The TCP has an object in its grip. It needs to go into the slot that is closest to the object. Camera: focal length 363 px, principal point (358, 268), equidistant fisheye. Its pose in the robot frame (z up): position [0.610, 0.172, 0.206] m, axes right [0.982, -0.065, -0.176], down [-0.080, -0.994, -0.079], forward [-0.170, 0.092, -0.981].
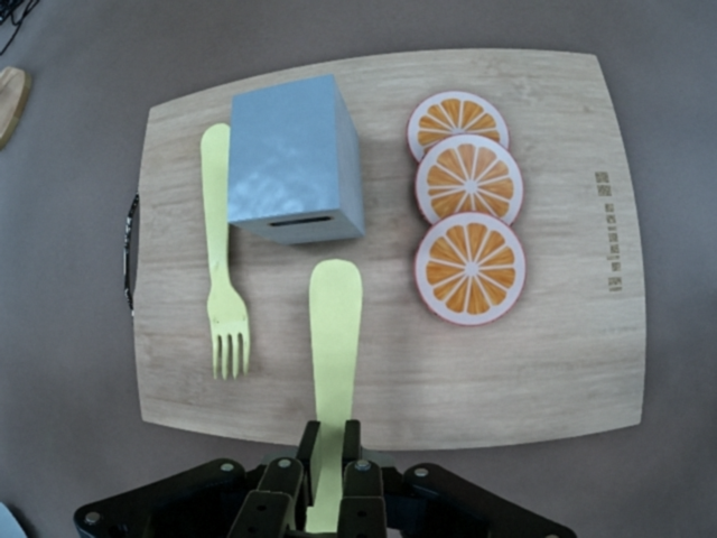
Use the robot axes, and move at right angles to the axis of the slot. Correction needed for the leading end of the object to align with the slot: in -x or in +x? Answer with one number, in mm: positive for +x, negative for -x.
-11.8

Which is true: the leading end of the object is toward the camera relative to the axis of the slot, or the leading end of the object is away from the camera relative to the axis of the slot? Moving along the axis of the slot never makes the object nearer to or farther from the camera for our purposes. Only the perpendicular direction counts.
away

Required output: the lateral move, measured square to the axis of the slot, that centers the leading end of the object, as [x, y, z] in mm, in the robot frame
[-11.8, 0.0, 10.4]

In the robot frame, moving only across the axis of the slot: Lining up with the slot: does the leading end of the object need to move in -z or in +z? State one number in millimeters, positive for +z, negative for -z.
+10.4

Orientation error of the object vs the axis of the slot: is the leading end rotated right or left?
right

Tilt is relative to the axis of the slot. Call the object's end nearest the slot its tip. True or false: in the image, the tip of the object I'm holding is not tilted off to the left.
True

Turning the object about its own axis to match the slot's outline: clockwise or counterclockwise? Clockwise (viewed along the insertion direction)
counterclockwise

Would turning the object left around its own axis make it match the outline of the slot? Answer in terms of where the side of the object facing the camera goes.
yes

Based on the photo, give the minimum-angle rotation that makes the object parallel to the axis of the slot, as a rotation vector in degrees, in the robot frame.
[0, 0, 3]

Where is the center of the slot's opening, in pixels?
(300, 221)

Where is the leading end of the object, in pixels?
(335, 258)

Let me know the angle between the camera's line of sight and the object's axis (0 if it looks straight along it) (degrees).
83°

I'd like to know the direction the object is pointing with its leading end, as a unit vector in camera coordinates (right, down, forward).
[-0.01, -1.00, 0.09]

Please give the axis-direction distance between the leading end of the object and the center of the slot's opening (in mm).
15.5 mm

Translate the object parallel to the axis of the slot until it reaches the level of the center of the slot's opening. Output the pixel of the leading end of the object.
(333, 223)
